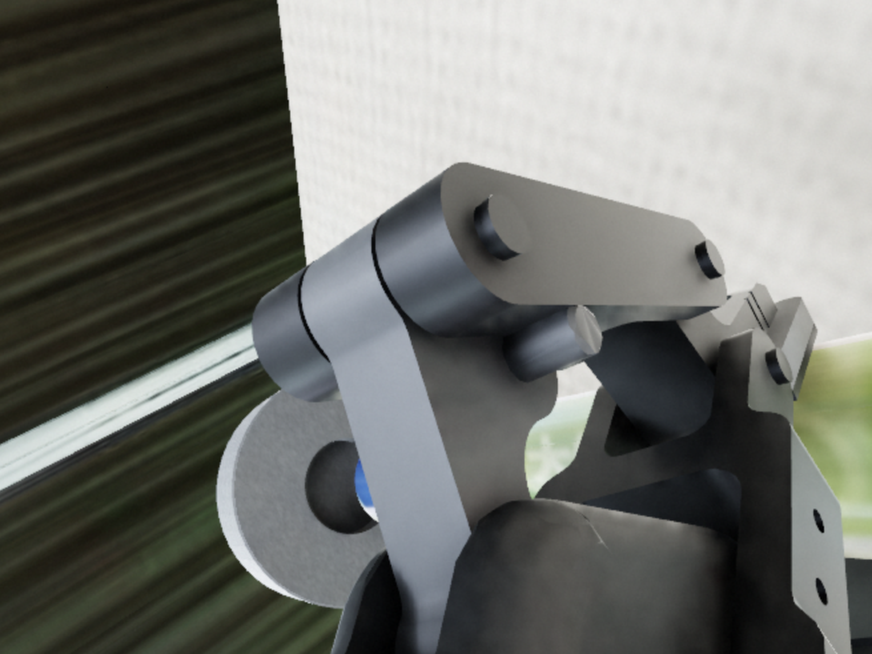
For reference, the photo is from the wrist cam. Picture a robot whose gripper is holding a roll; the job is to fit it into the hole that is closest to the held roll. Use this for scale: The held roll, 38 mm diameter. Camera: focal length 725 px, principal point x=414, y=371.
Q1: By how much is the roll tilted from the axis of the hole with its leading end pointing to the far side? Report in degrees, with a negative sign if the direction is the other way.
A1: -0.7
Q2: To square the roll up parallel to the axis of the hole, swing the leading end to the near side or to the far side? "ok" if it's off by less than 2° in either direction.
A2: ok
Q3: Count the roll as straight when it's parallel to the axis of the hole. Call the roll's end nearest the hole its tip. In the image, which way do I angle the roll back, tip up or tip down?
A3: Tip down
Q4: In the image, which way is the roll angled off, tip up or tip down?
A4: Tip up
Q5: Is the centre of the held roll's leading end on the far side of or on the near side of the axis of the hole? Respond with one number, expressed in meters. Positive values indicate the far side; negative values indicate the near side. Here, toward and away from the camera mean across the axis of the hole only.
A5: 0.0180
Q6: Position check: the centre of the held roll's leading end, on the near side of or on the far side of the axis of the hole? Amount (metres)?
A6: Far side, 0.0180 m
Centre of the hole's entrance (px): x=351, y=485
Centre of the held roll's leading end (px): x=396, y=479
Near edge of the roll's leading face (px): x=353, y=486
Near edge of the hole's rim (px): x=305, y=492
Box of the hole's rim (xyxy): [304, 437, 394, 534]
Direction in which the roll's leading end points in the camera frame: [-0.44, 0.16, 0.88]
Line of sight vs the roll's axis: 24.7°
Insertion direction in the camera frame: [-0.42, 0.19, 0.89]
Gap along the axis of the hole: 0.0050 m
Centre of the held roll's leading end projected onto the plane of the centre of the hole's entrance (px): x=391, y=480
